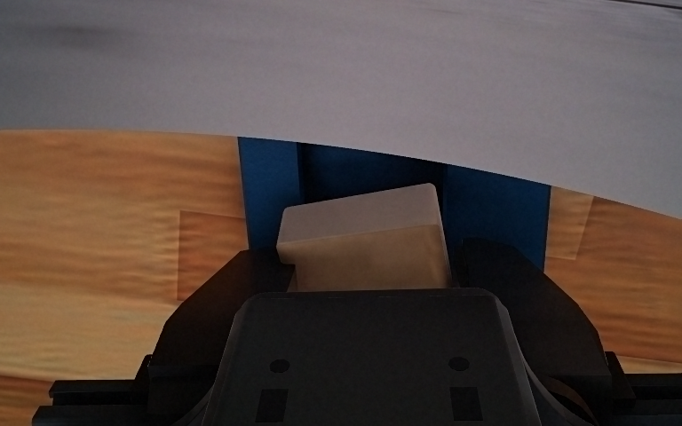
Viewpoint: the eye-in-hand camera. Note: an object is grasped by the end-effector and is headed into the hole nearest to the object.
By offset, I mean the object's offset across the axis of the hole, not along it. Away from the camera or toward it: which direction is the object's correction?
Toward the camera.
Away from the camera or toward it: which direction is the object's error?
Away from the camera.
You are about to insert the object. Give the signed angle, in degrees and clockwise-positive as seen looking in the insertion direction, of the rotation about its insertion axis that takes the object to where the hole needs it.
+10.1°
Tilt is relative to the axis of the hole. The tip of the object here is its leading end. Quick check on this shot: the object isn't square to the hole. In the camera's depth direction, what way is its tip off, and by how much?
Toward the camera, 6.9°
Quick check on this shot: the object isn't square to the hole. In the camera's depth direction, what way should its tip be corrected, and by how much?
Away from the camera, 6.9°
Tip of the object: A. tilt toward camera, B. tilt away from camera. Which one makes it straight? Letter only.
B
